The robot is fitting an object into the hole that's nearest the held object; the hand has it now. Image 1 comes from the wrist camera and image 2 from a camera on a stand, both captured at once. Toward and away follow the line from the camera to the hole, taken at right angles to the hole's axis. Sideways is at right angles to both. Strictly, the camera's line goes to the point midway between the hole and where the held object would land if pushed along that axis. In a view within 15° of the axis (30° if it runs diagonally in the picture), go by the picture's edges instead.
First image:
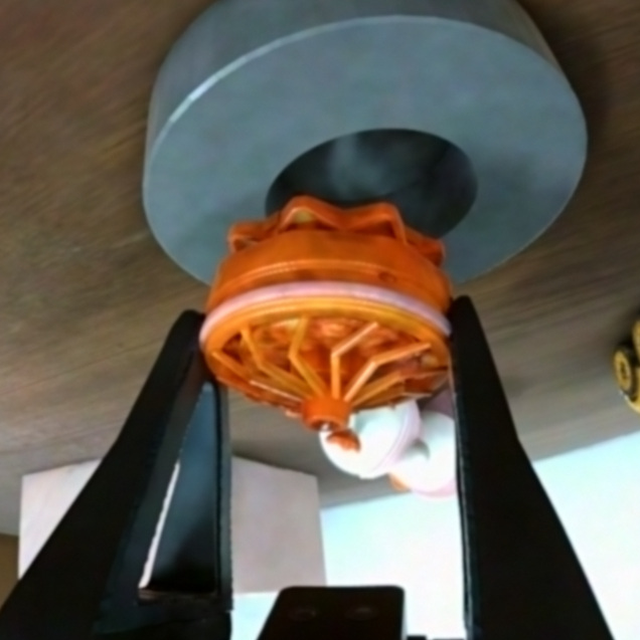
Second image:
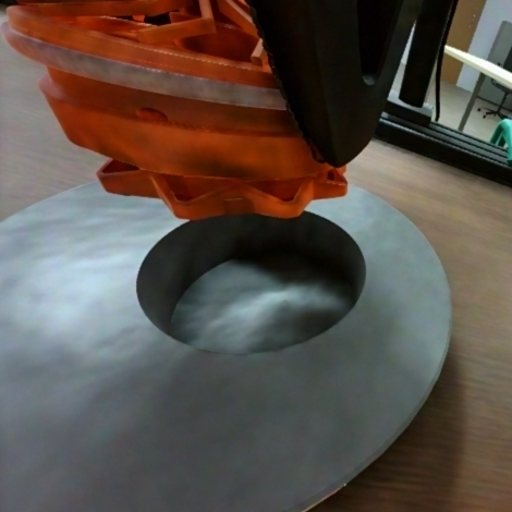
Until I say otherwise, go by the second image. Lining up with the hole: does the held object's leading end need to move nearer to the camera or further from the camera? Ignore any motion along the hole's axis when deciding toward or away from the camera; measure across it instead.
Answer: nearer
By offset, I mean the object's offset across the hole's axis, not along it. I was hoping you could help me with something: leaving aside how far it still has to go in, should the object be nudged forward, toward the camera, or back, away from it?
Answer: forward
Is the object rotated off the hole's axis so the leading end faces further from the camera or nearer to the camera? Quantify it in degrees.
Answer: nearer, 8.8°
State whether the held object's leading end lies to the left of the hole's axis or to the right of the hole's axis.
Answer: left
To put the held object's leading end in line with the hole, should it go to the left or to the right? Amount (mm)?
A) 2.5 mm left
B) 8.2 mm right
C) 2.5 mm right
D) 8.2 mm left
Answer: C
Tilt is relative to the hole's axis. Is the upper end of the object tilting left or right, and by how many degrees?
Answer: Left, 2.5 degrees
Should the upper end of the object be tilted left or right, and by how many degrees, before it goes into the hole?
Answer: Right, 2.5 degrees
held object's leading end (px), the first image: (332, 267)
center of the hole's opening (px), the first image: (373, 204)
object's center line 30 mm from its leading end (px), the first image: (327, 395)
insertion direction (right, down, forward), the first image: [-0.08, -0.87, 0.48]
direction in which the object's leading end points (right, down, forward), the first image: [0.07, -0.85, 0.51]
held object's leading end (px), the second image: (249, 172)
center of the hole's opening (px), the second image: (271, 261)
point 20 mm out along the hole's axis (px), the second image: (265, 202)
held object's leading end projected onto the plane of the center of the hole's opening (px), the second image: (257, 231)
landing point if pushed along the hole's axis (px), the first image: (322, 197)
